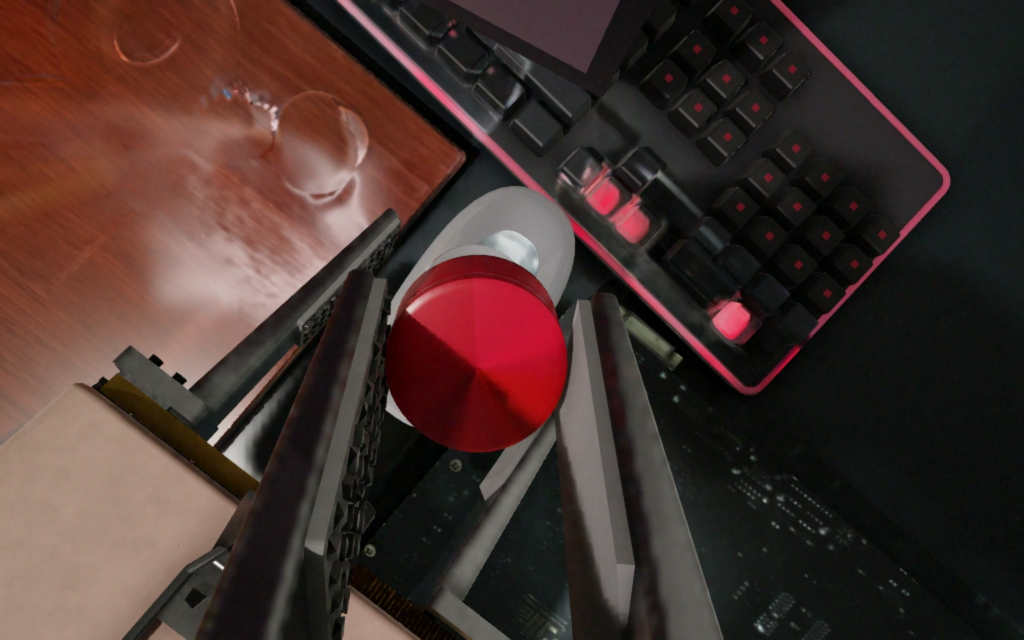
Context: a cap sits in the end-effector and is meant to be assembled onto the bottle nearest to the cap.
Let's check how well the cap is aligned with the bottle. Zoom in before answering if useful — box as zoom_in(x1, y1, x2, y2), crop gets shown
zoom_in(280, 160, 630, 510)
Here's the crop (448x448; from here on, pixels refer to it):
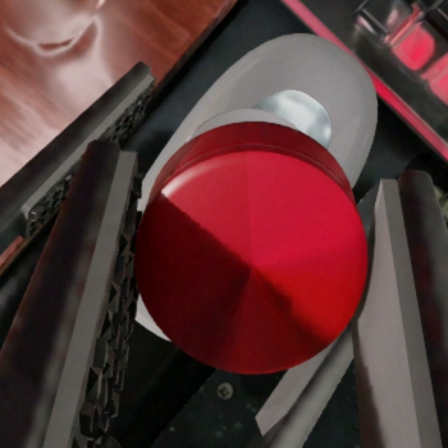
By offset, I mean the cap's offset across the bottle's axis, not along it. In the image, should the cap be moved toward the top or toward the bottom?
Top
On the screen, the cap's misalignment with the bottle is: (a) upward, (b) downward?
(b) downward
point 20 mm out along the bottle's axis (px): (249, 175)
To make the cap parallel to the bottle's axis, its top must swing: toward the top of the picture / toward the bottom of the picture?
up
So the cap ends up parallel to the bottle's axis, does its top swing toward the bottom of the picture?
no
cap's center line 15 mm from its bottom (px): (252, 260)
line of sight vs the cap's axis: 17°
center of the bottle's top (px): (248, 180)
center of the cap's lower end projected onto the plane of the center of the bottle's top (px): (250, 222)
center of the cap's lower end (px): (252, 225)
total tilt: 16°
